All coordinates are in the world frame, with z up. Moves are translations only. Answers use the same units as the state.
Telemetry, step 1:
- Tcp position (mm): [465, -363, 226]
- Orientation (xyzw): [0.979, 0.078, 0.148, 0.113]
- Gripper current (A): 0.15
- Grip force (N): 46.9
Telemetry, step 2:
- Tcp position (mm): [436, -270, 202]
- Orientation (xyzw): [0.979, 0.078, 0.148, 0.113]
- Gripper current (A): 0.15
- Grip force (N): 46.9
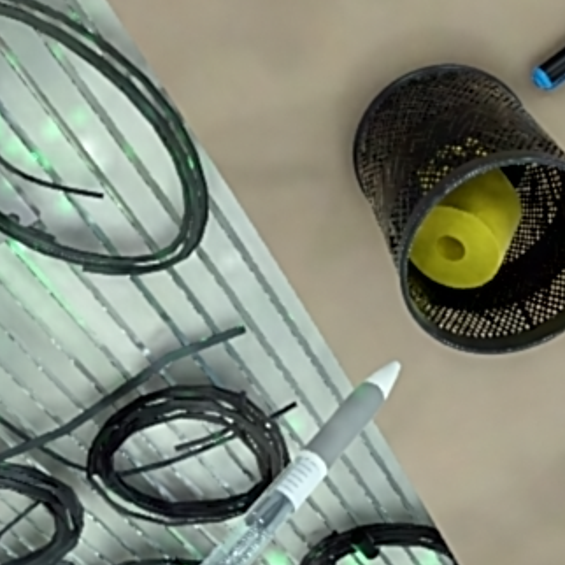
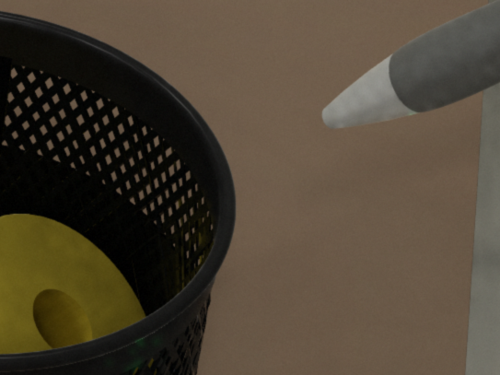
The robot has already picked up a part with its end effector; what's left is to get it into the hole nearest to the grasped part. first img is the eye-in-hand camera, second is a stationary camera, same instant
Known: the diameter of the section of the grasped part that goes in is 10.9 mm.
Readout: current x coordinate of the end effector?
436 mm

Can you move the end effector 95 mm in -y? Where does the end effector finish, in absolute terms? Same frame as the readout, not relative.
[436, -365, 202]
